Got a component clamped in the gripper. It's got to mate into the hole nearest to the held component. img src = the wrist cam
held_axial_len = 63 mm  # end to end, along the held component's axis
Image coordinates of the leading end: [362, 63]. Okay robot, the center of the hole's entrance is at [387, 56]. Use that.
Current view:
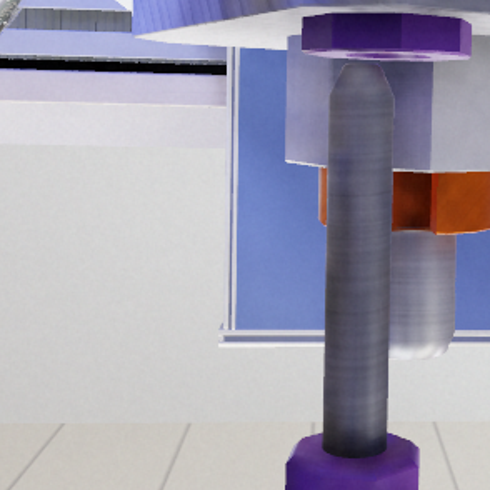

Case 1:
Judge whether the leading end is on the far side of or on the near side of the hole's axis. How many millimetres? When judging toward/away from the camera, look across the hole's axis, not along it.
Hard to tell from this view: probably between 17.0 mm to the near side and 3.0 mm to the near side. I'd look again from closer, or from another side.
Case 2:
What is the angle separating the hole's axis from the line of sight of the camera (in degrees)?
86.8°
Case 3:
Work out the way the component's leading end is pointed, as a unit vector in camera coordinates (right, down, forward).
[0.02, -1.00, -0.04]
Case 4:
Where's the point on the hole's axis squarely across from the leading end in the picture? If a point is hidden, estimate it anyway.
[387, 67]
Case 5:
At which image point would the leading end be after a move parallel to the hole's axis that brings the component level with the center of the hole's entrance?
[362, 51]
